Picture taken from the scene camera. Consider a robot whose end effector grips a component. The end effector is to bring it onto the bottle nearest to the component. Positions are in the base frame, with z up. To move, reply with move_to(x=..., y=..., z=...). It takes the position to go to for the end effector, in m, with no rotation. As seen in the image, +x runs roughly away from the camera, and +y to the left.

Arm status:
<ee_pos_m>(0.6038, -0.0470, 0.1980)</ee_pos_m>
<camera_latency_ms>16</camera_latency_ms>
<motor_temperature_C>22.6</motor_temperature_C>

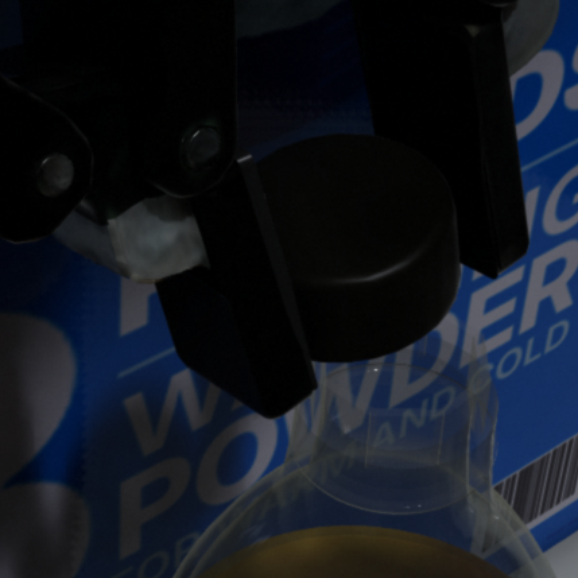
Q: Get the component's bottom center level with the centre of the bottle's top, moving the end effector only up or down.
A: move_to(x=0.6038, y=-0.0470, z=0.1887)
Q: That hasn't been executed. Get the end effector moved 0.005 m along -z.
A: move_to(x=0.6038, y=-0.0470, z=0.1930)
